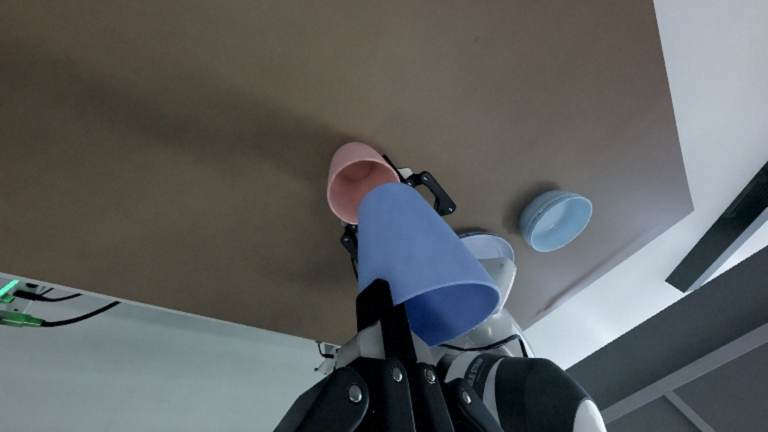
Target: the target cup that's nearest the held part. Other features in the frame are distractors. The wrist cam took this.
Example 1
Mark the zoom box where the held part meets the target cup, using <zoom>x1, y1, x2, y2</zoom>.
<zoom>220, 80, 550, 410</zoom>
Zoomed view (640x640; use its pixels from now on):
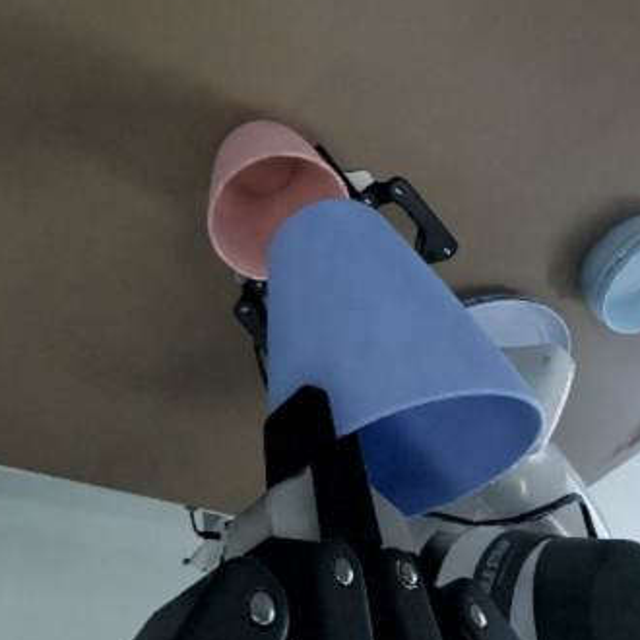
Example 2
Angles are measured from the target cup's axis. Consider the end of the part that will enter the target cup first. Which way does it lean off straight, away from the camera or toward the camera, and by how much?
Toward the camera, 9°
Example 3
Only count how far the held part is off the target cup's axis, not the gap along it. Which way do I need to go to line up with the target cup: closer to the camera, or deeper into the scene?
Deeper into the scene.
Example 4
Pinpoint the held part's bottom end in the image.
x=327, y=246
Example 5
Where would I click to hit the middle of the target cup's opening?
x=281, y=222
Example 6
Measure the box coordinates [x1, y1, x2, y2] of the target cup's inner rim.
[211, 156, 346, 278]
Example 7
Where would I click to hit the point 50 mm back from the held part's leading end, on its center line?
x=359, y=328
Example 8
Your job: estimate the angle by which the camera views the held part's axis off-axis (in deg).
42 deg
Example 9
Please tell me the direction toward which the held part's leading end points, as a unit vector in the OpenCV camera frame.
[-0.23, -0.65, 0.72]
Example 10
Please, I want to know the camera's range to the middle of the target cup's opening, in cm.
25.5 cm
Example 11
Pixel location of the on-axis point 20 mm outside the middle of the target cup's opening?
x=288, y=239
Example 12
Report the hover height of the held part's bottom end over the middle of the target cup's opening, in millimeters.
45.5 mm
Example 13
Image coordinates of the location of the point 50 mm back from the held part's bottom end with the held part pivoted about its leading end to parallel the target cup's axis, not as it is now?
x=360, y=313
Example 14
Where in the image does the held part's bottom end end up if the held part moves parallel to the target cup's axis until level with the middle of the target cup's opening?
x=307, y=204
